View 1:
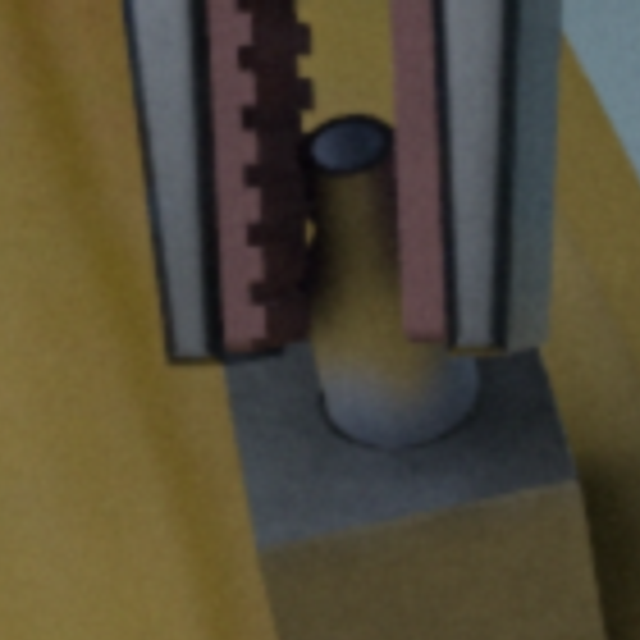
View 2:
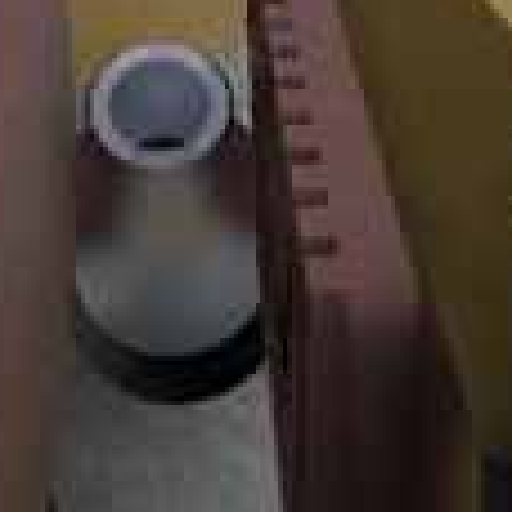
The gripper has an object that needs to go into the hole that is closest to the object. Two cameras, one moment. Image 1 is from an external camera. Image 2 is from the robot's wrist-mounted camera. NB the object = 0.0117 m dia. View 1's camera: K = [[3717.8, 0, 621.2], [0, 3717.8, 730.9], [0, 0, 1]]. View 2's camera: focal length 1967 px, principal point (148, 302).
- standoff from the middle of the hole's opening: 0.11 cm
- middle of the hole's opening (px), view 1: (405, 391)
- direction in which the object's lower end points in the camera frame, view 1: [0.12, 0.65, 0.75]
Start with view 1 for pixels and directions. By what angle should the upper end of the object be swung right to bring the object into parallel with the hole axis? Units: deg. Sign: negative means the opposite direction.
0.9
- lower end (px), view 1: (403, 394)
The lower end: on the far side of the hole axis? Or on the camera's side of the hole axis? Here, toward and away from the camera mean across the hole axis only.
camera's side
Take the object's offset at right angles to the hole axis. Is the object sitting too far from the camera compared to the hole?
No
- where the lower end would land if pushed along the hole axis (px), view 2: (171, 270)
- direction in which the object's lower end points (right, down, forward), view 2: [0.04, 0.30, 0.95]
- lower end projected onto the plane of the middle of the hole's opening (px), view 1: (405, 405)
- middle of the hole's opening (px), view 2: (176, 296)
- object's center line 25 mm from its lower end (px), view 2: (159, 105)
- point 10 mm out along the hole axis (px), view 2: (173, 256)
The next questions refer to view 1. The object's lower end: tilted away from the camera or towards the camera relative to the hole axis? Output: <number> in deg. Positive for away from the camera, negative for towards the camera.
4.4
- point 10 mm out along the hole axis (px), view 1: (385, 289)
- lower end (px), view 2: (171, 266)
